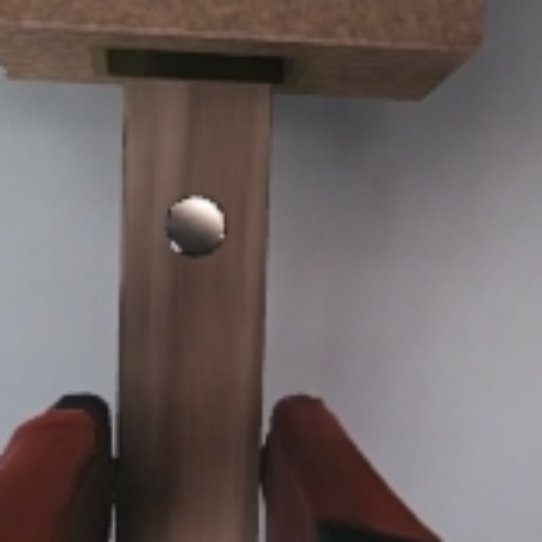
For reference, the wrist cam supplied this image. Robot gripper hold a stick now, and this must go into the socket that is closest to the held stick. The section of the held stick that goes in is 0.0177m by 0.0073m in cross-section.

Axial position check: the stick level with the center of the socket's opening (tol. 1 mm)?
yes
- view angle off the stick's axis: 83 deg
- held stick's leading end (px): (197, 81)
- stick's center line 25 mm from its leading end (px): (191, 283)

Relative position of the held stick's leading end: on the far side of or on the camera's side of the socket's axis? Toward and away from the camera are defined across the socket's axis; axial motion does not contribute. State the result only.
far side

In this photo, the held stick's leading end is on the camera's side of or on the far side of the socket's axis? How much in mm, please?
far side, 3.4 mm
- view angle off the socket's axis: 75 deg

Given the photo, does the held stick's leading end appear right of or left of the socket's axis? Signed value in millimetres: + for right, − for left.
-0.1

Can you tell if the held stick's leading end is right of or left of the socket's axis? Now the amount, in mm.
left, 0.1 mm

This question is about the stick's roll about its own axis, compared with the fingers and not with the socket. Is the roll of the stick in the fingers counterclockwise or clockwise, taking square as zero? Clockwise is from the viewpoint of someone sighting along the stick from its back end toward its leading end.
clockwise
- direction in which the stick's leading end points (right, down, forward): [0.03, -1.00, -0.08]

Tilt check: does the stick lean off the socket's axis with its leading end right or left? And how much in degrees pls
0 deg

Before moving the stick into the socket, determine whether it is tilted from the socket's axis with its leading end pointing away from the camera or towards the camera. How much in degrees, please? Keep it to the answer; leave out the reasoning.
towards, 7 deg
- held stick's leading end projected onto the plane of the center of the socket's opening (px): (197, 74)

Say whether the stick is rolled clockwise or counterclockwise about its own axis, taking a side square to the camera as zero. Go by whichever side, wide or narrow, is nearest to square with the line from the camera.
clockwise
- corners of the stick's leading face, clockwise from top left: (127, 74), (273, 81), (260, 89), (123, 81)
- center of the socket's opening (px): (198, 67)
